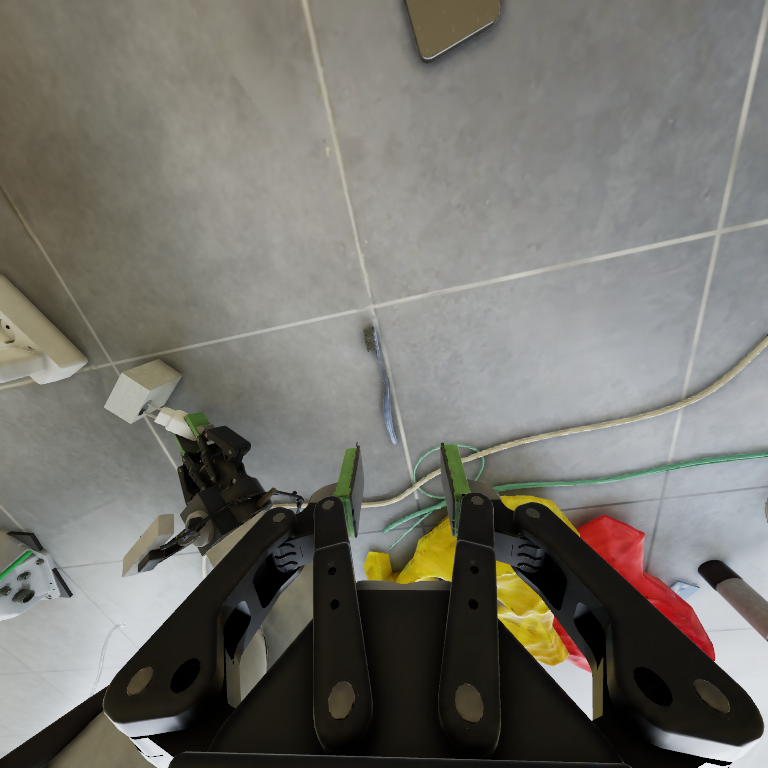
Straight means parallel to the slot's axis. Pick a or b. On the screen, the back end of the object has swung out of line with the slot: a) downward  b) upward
b

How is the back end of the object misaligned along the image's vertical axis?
Tilted up

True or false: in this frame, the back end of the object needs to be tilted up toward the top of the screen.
False

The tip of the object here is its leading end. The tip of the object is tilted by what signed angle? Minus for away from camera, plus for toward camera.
+8°

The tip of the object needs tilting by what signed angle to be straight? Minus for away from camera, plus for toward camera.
-8°
